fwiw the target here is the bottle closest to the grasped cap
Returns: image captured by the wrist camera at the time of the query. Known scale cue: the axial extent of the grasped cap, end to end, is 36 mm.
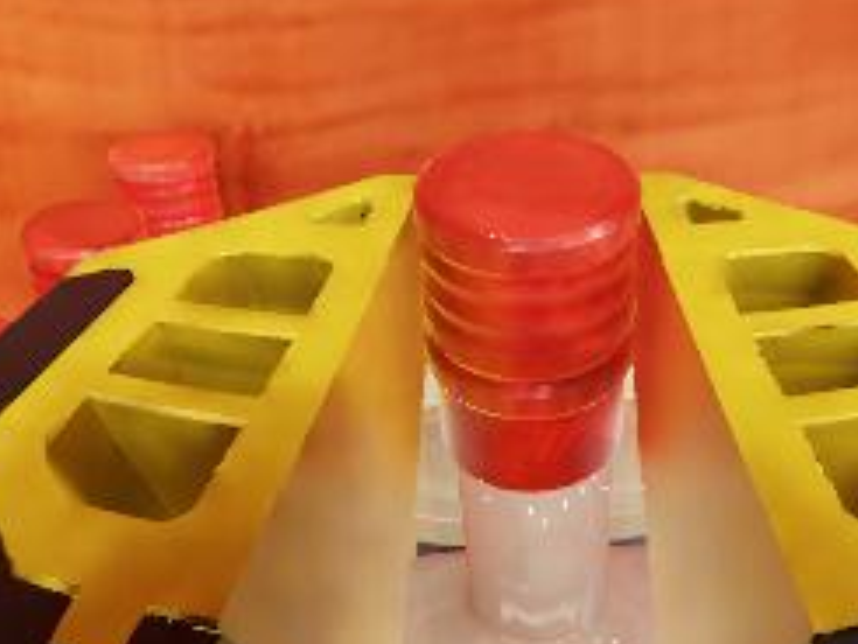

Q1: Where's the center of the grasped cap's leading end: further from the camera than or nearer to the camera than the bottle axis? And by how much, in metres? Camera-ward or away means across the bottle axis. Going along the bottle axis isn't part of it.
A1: 0.000 m
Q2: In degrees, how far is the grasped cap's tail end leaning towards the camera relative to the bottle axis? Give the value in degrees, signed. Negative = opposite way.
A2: 7
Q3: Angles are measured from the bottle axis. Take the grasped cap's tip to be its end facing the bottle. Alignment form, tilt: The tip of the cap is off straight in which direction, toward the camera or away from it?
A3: The tip is off straight by 7° away from the camera.
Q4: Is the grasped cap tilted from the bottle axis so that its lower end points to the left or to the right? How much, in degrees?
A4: 0°
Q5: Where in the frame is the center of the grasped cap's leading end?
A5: (531, 430)
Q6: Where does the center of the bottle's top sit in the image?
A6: (533, 441)
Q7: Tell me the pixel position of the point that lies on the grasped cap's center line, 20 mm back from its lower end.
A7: (529, 308)
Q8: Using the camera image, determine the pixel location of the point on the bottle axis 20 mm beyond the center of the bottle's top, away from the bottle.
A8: (529, 309)
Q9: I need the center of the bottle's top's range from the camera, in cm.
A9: 10.9 cm
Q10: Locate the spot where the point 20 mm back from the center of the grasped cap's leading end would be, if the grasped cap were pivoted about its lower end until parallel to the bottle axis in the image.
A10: (527, 296)
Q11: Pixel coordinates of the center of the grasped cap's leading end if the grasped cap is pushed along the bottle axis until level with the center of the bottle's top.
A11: (532, 439)
